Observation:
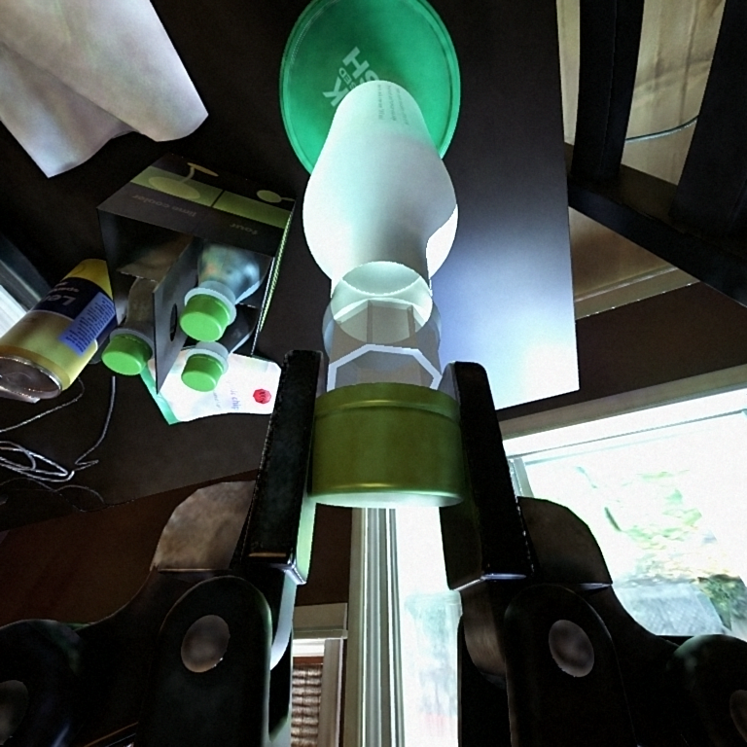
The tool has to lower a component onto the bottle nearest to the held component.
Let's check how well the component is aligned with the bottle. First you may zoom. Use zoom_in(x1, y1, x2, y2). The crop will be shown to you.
zoom_in(240, 300, 490, 550)
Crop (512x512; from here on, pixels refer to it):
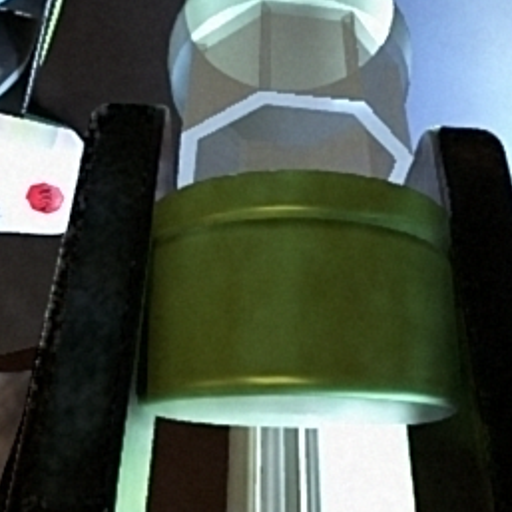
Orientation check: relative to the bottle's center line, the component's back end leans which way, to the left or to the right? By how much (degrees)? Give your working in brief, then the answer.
Leading end at (296, 229)
10 mm back along its center line: (295, 340)
If it were straight, that would be at (298, 329)
The difference has a component of 3.0 px to the left
At about 11.88 px/mm, that's 3.0 / 11.88 = 0.3 mm
Its back end leans asin(0.3 / 10) = 2° that way, so its leading end points to the right
Final answer: 2° left
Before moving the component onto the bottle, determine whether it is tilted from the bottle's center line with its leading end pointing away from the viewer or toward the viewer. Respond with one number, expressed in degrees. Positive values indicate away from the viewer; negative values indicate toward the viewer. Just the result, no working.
-16
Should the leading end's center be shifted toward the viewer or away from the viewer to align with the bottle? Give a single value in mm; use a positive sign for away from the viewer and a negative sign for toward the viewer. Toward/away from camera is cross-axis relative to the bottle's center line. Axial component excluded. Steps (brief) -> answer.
Leading end at (296, 229), bottle at (291, 177)
Gap along the axis ≈ 3.9 mm
Pushed straight on, it lands at (295, 195)
Its miss has a component of 18.9 px away from the viewer
Scale that way ≈ 6.65 px/mm
Offset = 18.9 / 6.65 = 2.8 mm
Final answer: -2.8
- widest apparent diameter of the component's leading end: 304 px
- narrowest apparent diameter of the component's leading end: 103 px
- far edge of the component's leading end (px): (297, 271)
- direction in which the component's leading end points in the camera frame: [0.02, -0.90, 0.43]
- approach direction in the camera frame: [0.00, -0.75, 0.66]
